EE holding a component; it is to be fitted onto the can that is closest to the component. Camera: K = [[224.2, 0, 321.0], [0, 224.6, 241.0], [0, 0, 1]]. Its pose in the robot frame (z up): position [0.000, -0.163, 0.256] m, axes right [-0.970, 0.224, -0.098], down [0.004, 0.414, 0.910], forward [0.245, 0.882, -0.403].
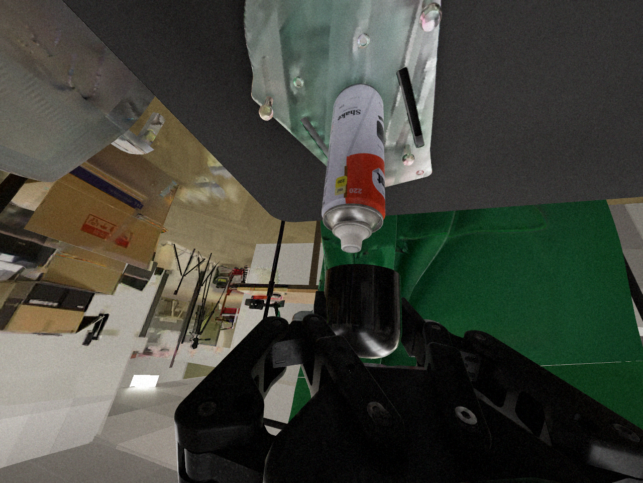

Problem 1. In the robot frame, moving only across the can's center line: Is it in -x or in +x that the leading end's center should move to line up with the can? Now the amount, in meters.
+x, 0.0092 m
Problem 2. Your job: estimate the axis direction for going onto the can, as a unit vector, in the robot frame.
[0.00, 0.00, -1.00]
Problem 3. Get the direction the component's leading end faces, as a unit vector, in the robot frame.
[0.00, 0.01, -1.00]
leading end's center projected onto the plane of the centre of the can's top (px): (362, 248)
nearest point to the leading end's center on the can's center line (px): (349, 276)
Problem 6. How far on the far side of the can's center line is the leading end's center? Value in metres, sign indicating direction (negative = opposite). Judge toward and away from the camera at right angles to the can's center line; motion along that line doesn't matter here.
-0.0029
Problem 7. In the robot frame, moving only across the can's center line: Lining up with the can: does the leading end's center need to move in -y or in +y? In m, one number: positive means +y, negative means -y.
0.0020
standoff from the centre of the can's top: 0.0215 m
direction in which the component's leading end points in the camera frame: [0.10, -0.91, 0.41]
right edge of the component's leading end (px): (400, 278)
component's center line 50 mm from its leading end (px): (359, 352)
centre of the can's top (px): (351, 249)
